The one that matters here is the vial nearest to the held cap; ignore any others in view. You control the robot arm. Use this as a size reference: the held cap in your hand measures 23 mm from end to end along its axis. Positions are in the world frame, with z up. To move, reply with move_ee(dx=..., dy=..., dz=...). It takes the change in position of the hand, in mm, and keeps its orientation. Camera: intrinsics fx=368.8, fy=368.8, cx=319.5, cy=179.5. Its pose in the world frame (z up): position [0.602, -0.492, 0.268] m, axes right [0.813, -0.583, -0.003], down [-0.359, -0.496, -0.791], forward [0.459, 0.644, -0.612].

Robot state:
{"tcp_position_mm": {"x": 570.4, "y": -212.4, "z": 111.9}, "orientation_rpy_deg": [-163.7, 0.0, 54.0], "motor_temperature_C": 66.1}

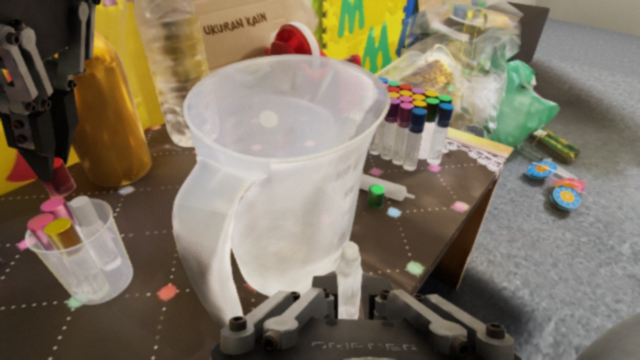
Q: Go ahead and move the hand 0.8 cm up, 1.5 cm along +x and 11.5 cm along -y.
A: move_ee(dx=15.0, dy=-115.0, dz=8.0)
